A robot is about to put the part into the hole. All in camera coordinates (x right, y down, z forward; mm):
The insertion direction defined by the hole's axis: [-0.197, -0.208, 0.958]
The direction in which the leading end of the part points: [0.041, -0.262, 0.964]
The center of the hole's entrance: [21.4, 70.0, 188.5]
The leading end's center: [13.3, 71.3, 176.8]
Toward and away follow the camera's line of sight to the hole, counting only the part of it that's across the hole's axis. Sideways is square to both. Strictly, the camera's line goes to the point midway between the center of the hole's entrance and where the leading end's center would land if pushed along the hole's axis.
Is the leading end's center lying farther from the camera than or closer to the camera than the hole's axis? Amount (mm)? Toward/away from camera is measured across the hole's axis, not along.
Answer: Closer, 5.3 mm
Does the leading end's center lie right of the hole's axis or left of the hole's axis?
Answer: Left
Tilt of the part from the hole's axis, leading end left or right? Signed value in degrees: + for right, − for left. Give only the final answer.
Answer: 14
